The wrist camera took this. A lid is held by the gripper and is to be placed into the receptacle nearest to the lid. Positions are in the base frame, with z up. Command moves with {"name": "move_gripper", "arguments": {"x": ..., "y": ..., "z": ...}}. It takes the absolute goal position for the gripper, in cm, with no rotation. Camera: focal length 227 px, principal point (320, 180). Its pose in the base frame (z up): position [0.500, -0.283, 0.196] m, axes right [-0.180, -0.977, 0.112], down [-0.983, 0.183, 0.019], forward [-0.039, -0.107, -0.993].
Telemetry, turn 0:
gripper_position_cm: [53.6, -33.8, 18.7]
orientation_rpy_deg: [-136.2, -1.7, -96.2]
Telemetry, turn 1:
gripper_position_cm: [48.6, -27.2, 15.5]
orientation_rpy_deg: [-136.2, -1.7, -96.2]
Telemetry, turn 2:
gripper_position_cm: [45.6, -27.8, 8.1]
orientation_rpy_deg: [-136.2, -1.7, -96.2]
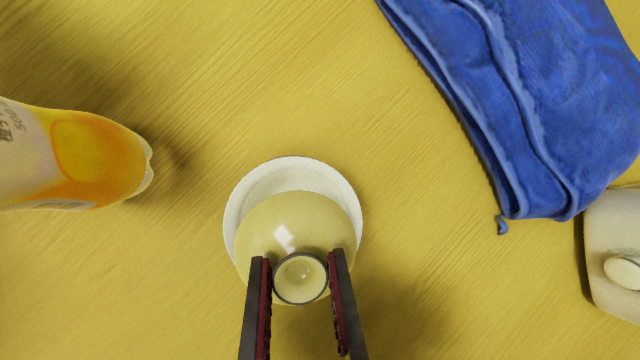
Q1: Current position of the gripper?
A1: [45.6, -27.8, 8.1]
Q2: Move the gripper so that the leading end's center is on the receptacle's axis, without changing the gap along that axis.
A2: {"name": "move_gripper", "arguments": {"x": 46.9, "y": -27.9, "z": 8.1}}
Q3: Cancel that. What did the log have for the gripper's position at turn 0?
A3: [53.6, -33.8, 18.7]
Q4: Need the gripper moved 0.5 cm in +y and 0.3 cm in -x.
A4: {"name": "move_gripper", "arguments": {"x": 45.3, "y": -27.3, "z": 8.1}}
